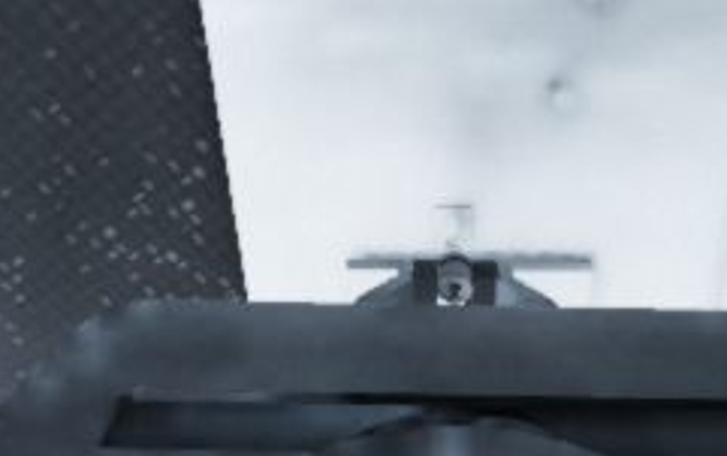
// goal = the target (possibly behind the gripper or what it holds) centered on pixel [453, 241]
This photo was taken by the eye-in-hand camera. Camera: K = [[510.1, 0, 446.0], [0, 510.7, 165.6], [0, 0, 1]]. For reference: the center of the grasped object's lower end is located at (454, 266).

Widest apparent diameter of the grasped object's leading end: 37 px
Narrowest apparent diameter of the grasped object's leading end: 30 px
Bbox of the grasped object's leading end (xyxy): [436, 250, 473, 281]
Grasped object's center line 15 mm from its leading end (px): (454, 290)
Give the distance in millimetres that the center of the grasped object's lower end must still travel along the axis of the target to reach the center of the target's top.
Hard to tell at this size: probably 3 to 26 mm. A closer look would settle it.
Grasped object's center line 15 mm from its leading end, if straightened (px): (455, 288)
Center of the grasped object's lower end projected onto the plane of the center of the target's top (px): (454, 241)
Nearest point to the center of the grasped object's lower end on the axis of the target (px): (454, 266)
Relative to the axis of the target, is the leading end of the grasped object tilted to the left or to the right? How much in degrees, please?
1° right
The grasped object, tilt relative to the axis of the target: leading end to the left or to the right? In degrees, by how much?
1° right
